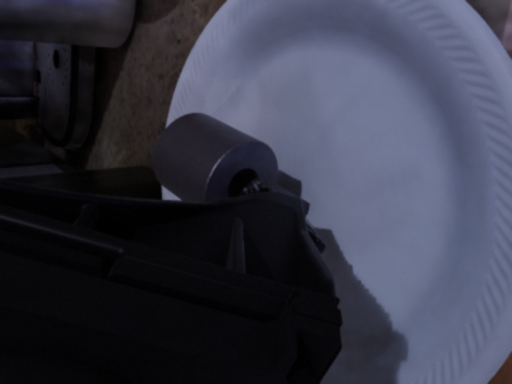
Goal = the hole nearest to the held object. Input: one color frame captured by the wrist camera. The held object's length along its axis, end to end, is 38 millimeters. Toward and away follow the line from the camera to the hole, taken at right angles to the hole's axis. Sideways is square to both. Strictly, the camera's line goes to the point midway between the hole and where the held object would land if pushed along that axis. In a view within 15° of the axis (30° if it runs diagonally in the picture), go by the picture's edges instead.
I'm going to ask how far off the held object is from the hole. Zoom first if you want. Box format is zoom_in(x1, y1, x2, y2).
zoom_in(200, 140, 300, 240)
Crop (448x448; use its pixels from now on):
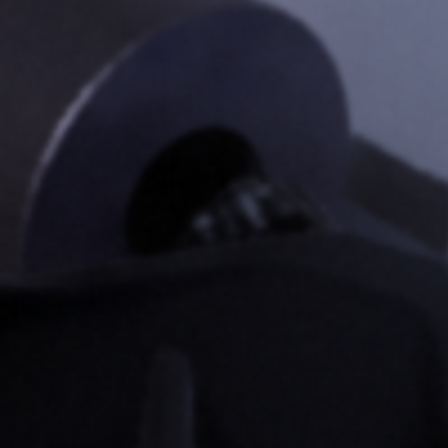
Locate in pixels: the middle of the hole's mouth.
(196, 208)
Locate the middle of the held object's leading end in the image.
(237, 235)
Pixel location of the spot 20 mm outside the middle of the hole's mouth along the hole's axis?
(342, 297)
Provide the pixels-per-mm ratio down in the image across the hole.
10.7
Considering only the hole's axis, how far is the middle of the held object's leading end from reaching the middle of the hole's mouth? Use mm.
6.1 mm
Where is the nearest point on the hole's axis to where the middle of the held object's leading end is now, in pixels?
(238, 233)
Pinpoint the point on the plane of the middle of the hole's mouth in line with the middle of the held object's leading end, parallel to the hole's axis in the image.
(194, 210)
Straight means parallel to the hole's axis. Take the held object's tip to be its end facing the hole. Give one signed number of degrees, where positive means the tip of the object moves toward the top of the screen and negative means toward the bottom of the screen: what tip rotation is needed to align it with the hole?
-13
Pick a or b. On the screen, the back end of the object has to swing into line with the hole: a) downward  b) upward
b
